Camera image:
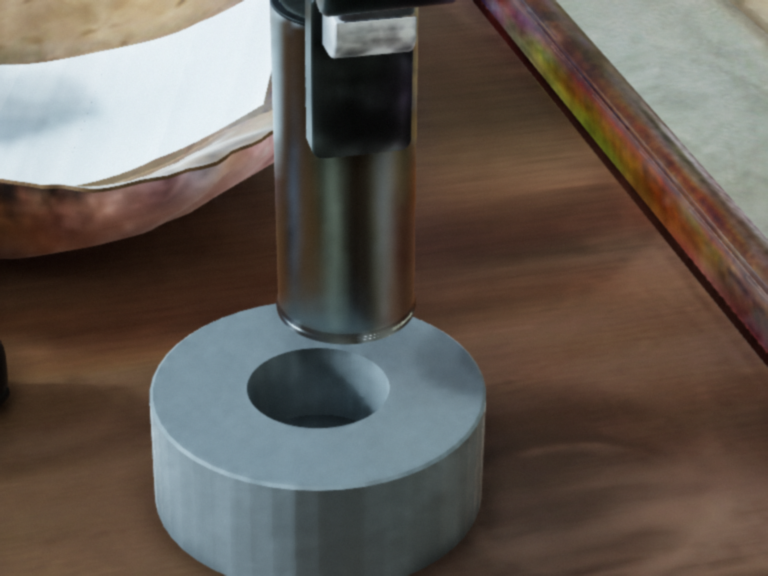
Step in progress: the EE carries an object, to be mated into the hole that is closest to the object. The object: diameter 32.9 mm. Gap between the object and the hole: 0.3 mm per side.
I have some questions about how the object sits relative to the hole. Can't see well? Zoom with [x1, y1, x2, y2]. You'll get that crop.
[90, 150, 490, 550]
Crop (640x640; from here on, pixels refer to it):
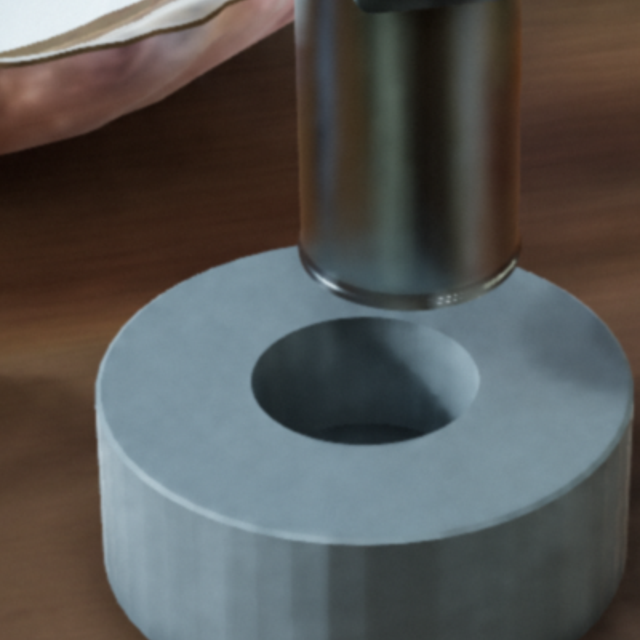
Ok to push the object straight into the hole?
No. Tilt the object's upper end 2 deg further from the camera, pivoting on its leading end. Move the object 7 mm to the left and 10 mm nearer to the camera. Then guide it straight in.
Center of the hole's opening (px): [365, 379]
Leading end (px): [410, 248]
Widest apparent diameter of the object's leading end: 223 px
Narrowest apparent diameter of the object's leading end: 124 px
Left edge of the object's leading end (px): [298, 249]
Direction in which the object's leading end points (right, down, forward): [0.00, 0.83, 0.55]
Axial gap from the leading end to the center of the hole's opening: 17 mm
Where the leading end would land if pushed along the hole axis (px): [409, 342]
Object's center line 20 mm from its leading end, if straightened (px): [410, 130]
